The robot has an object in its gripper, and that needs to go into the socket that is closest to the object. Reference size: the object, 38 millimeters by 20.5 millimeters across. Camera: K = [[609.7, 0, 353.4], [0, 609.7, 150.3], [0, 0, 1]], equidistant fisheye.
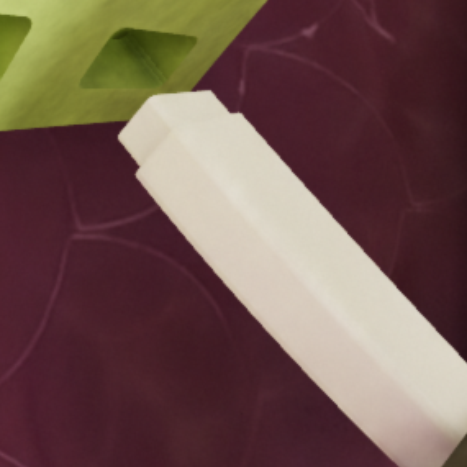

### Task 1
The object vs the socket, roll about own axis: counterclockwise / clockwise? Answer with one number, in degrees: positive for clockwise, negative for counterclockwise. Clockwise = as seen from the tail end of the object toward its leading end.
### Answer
+2
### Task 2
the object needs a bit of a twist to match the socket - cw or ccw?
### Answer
ccw
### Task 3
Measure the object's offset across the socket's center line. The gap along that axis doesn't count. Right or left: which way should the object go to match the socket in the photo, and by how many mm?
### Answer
Right, 3 mm
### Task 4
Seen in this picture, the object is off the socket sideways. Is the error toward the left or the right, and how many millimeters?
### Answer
Toward the left, 3 mm
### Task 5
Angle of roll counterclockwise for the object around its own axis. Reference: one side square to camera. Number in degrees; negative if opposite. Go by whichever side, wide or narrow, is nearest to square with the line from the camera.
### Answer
+27
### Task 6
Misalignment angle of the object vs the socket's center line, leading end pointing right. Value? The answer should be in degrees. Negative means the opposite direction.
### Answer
-1
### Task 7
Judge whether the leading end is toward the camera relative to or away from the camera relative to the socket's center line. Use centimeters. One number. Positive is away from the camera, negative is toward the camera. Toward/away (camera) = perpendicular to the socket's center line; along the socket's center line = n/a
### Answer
0.0
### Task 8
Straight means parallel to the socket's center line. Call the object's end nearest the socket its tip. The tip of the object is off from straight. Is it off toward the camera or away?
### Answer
toward
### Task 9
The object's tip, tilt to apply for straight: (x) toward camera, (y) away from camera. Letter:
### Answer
y
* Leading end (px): [166, 112]
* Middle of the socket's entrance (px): [141, 60]
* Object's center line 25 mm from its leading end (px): [224, 180]
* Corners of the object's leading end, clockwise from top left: [150, 95], [213, 90], [179, 127], [114, 139]
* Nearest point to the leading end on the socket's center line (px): [176, 105]
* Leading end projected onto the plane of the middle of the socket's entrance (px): [131, 67]
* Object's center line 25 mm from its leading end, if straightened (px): [221, 180]
